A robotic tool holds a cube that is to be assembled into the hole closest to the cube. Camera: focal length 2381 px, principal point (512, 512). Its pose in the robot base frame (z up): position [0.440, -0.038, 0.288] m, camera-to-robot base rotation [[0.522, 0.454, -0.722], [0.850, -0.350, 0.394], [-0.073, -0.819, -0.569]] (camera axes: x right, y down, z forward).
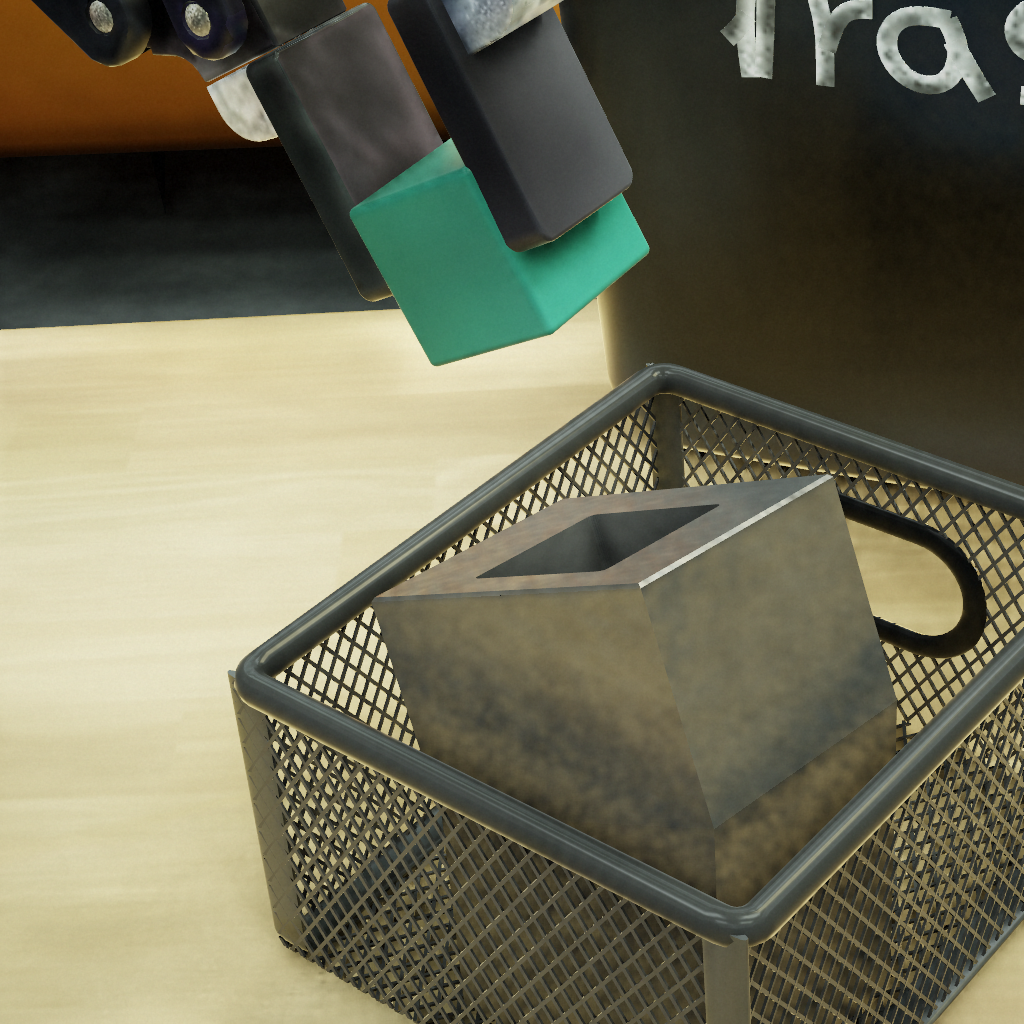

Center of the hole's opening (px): (597, 541)
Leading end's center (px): (542, 310)
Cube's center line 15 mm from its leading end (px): (492, 217)
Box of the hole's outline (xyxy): [472, 503, 723, 578]
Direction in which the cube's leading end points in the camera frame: [0.47, 0.84, 0.27]

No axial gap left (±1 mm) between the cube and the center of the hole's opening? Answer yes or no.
No
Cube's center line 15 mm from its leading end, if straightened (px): (511, 208)
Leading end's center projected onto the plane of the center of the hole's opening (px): (615, 547)

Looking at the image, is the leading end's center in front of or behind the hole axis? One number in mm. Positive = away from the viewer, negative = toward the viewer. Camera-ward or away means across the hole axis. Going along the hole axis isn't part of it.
-7

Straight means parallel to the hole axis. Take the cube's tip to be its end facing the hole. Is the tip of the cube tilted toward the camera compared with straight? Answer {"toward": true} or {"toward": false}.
{"toward": false}

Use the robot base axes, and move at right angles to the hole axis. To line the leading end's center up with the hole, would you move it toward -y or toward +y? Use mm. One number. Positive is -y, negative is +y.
-1

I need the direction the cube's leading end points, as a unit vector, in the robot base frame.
[0.43, 0.21, -0.88]

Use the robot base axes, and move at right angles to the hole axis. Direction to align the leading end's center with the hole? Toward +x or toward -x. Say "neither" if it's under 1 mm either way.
-x

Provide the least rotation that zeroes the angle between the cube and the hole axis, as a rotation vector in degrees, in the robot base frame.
[-11, 0, -5]

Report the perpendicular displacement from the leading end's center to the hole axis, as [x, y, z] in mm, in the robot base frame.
[-6.8, 1.2, -3.3]

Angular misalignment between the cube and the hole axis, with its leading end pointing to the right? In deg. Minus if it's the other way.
11

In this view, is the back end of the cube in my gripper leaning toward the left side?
Yes

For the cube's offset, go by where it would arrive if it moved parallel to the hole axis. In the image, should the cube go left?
Yes
